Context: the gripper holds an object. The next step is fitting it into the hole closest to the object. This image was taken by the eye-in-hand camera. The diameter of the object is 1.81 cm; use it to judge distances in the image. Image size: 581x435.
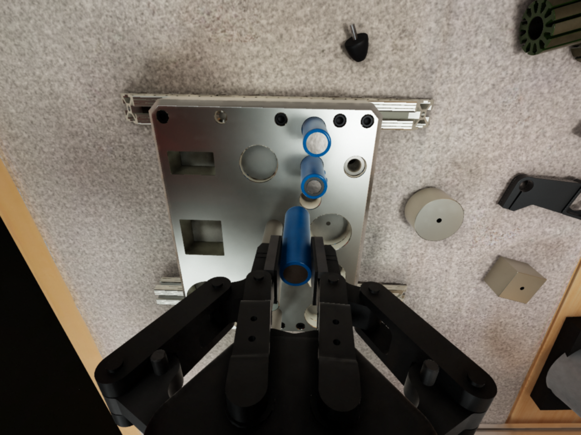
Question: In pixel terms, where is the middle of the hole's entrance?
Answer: (310, 199)
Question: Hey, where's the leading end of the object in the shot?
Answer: (297, 216)
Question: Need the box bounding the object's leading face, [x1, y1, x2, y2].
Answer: [285, 205, 309, 226]
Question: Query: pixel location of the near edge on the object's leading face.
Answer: (296, 205)
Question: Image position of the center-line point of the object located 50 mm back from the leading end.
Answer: (295, 259)
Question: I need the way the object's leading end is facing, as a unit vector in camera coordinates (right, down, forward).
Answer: [0.04, -0.51, 0.86]
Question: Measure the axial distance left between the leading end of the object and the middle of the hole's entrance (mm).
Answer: 41 mm
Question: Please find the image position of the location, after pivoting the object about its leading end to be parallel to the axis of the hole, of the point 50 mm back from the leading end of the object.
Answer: (296, 253)
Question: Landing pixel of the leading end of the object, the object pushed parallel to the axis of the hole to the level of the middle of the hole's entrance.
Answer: (297, 195)
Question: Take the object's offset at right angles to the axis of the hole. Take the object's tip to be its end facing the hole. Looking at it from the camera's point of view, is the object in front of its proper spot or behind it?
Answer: front
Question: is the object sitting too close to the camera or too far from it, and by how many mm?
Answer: too close to the camera, 4 mm
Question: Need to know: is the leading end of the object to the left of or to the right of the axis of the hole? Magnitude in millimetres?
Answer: left, 11 mm
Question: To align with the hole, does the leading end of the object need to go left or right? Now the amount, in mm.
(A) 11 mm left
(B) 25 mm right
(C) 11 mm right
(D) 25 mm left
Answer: C
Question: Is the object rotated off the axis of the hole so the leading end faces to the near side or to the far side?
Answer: near side
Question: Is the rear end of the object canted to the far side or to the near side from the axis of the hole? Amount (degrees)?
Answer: far side, 4°
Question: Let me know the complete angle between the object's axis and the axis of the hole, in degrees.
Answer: 4°
